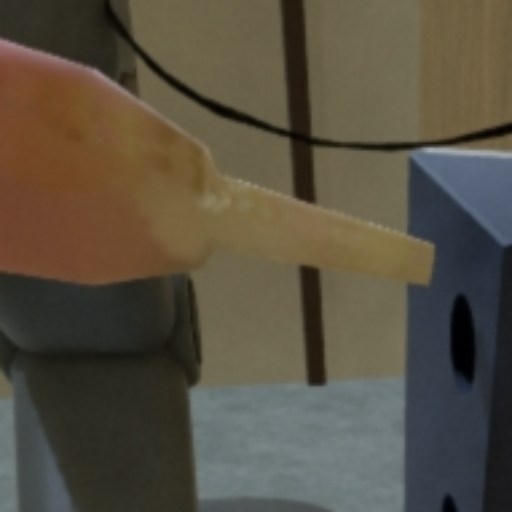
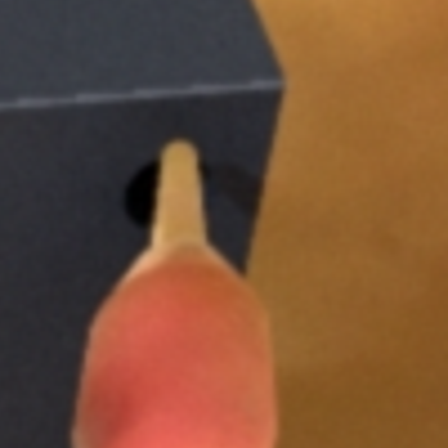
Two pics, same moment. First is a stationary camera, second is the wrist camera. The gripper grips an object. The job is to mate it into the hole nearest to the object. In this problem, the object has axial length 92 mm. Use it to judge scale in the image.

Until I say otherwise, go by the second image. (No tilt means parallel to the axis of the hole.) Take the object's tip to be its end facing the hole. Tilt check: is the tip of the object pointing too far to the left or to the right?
right
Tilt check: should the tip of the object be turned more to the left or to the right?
left
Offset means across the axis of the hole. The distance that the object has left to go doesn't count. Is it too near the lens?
Yes
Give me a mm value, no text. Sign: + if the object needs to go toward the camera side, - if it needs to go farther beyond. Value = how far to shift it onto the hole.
-7
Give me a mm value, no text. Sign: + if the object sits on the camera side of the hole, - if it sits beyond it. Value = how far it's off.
7
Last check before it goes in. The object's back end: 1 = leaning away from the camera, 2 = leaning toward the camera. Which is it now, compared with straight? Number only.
2
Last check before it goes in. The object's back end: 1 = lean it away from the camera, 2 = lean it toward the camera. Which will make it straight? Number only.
1
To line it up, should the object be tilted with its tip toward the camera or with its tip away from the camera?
Tilt it 12° with its tip toward the camera.
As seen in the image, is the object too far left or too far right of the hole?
Too far right
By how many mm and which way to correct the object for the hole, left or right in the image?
2 mm left
